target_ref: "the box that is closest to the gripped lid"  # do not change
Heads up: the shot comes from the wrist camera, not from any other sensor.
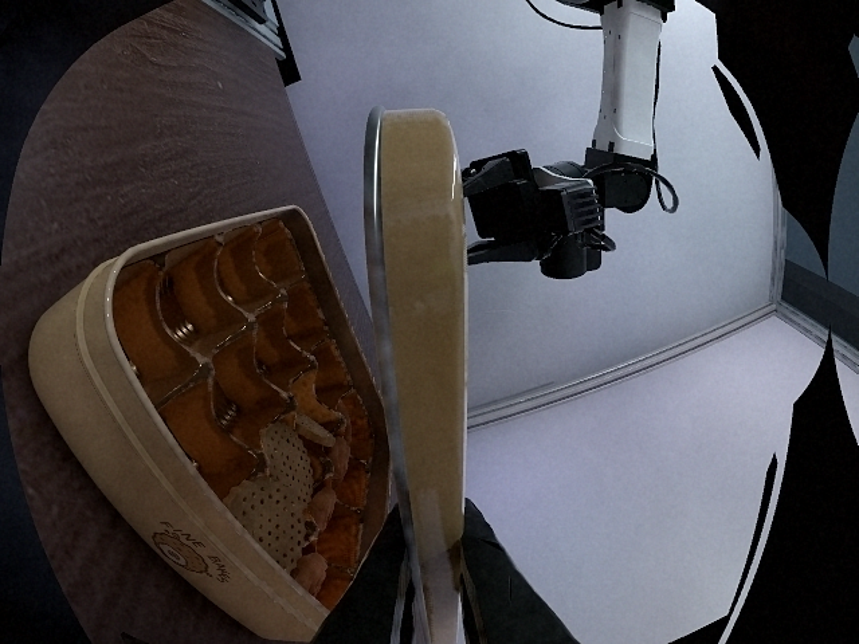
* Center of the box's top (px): (322, 395)
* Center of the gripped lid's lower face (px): (408, 370)
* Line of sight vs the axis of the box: 66.3°
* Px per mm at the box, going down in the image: 2.1
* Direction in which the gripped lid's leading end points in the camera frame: [-1.00, 0.06, -0.03]
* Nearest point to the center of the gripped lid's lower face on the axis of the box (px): (413, 370)
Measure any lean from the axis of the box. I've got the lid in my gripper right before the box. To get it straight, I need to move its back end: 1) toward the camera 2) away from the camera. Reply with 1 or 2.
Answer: 1
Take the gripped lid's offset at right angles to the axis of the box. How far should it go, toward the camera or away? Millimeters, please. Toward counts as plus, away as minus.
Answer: -11.8 mm
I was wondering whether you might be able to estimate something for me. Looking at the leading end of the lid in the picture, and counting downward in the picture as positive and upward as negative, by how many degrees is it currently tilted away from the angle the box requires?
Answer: -12.6°
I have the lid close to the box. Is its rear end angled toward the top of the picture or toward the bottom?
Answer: Bottom
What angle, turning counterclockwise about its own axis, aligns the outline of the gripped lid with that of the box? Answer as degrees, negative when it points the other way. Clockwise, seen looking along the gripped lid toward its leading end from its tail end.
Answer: -3.6
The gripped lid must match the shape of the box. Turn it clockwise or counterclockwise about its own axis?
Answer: Clockwise
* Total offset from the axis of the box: 11.8 mm
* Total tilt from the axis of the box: 14.7°
